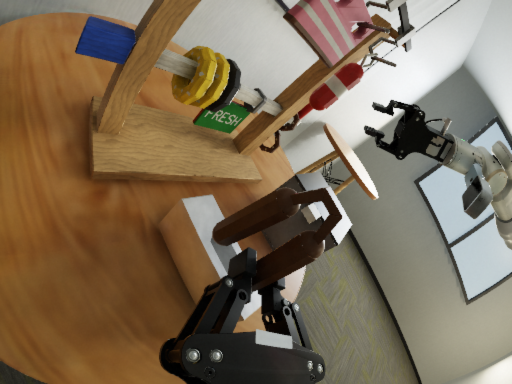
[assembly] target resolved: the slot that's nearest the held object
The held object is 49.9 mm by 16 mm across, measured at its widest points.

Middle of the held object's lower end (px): (228, 260)
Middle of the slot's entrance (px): (232, 264)
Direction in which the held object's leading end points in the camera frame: [-0.70, 0.51, 0.50]
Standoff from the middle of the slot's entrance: 6.8 mm
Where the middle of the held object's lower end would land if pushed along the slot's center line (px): (223, 264)

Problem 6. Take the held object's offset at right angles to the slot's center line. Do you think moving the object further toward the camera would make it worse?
Yes

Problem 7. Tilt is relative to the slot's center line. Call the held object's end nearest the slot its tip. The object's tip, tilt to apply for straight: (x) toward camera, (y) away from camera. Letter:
y

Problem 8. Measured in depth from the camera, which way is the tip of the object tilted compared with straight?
Toward the camera
